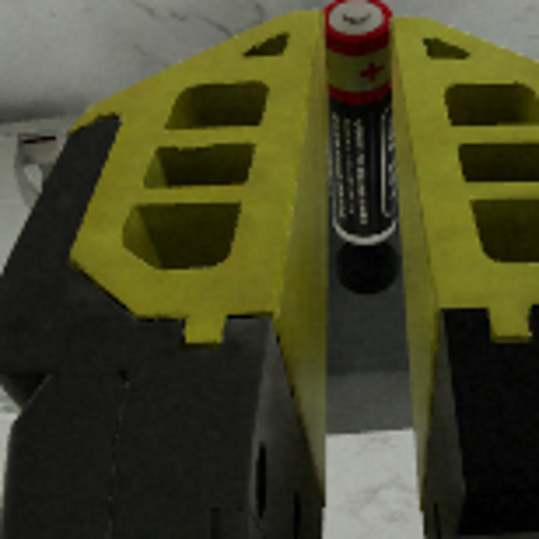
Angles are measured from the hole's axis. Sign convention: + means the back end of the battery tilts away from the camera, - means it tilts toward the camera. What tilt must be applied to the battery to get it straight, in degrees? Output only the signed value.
-10

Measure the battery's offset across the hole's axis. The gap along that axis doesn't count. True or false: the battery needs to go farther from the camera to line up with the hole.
True
